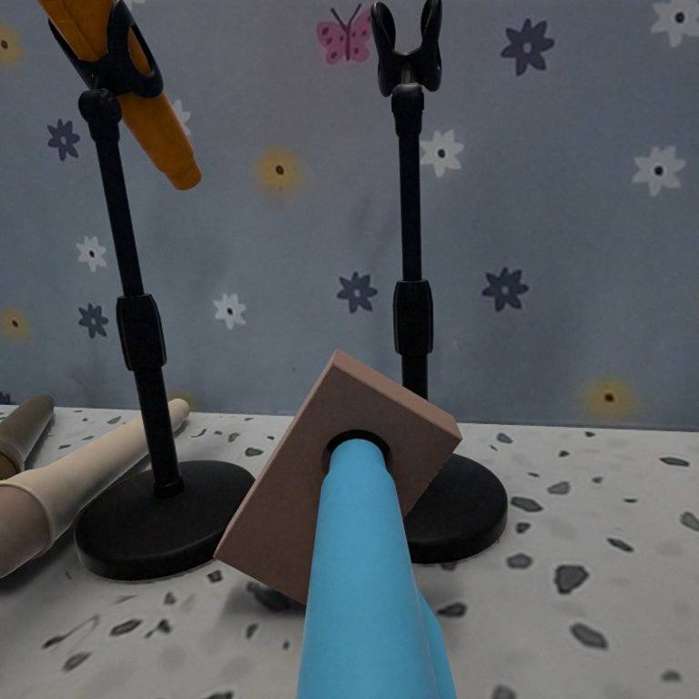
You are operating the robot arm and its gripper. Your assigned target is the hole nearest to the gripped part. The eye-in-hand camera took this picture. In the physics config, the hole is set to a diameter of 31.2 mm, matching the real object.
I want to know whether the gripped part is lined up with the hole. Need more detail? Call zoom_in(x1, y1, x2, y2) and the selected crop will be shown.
zoom_in(230, 369, 560, 699)
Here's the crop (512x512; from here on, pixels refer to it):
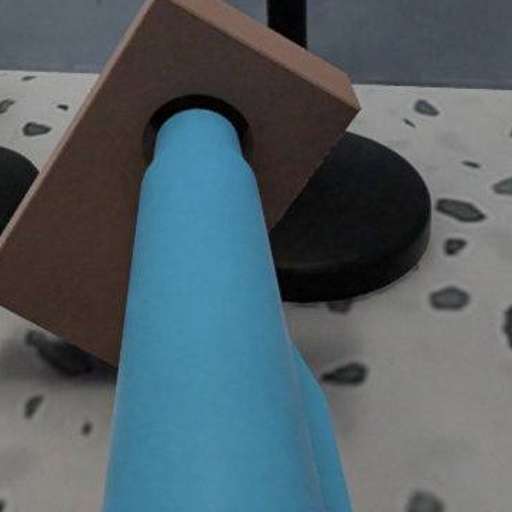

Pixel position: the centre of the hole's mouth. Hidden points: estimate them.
[197, 145]

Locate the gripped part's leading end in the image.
[197, 142]

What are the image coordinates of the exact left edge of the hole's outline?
[141, 141]

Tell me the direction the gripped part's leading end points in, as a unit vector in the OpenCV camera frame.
[-0.01, -0.34, 0.94]

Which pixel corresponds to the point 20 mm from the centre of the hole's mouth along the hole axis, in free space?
[195, 184]

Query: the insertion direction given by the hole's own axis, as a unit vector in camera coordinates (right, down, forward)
[0.05, -0.26, 0.96]

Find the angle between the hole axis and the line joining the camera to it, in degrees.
29°

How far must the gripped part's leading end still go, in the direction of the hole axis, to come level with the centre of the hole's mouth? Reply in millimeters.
1.2 mm

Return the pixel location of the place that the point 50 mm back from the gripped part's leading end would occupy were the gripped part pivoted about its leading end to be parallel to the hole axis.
[189, 258]

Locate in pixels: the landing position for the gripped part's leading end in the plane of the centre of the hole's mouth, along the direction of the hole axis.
[197, 139]

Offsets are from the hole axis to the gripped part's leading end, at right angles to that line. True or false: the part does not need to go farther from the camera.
False

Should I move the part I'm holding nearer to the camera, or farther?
I should move it farther.

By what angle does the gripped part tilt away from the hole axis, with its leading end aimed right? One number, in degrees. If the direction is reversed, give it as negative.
-4

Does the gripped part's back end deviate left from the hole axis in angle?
No

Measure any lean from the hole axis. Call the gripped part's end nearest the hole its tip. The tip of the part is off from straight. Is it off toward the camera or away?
toward

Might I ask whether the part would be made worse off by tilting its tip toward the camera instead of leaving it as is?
Yes
